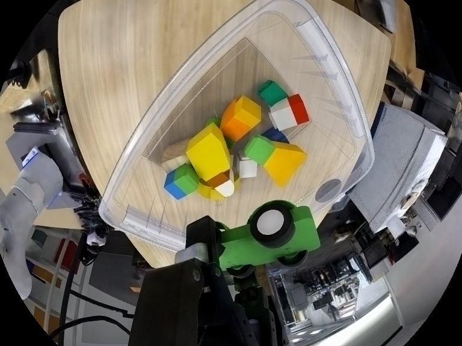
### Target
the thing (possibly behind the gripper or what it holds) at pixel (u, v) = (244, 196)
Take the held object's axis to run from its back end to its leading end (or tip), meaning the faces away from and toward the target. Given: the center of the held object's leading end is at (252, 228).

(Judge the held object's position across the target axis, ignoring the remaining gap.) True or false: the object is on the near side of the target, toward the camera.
True
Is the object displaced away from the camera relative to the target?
No
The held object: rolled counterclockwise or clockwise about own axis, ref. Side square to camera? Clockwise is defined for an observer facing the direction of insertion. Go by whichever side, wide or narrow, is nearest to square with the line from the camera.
counterclockwise
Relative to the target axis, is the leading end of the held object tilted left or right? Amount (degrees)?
9.0° right
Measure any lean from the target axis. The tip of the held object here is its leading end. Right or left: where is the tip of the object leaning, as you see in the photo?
right
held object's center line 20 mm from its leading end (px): (253, 251)
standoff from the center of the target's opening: 4.52 cm
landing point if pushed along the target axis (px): (242, 190)
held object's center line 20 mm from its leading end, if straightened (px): (257, 250)
